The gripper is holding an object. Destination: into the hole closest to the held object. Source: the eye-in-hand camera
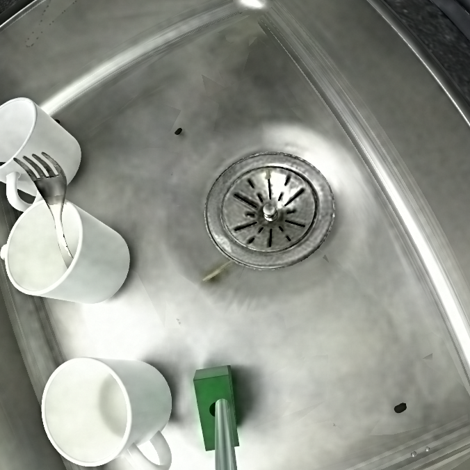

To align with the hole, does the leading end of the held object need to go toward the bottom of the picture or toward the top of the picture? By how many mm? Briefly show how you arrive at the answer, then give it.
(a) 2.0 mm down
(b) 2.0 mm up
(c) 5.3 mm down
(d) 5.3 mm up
Leading end at [222, 405], hole at [217, 409]
Gap along the axis ≈ 8.9 mm
Pushed straight in, it lands at [222, 402]
Its miss has a component of 7.1 px toward the top of the picture
Scale that way ≈ 1.34 px/mm
Offset = 7.1 / 1.34 = 5.3 mm
So: c
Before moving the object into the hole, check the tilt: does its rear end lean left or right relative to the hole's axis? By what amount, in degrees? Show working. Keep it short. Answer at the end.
Leading end at [222, 405]
50 mm back along its center line: [223, 427]
If it were straight, that would be at [223, 427]
The difference has a component of 0.0 px right
At about 1.71 px/mm, that's 0.0 / 1.71 = 0.0 mm
Its rear end leans asin(0.0 / 50) = 0° that way
So: 0°
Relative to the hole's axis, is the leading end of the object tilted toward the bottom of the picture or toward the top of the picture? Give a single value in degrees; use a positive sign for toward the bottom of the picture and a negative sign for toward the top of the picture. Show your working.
Leading end at [222, 405]
50 mm back along its center line: [223, 427]
If it were straight, that would be at [223, 427]
The difference has a component of 0.4 px toward the bottom of the picture
At about 1.63 px/mm, that's 0.4 / 1.63 = 0.2 mm
Its rear end leans asin(0.2 / 50) = 0° that way
So: 0
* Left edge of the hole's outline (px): [209, 409]
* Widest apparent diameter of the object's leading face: 14 px
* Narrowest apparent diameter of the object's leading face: 14 px
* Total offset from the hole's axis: 6.5 mm
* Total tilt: 0°
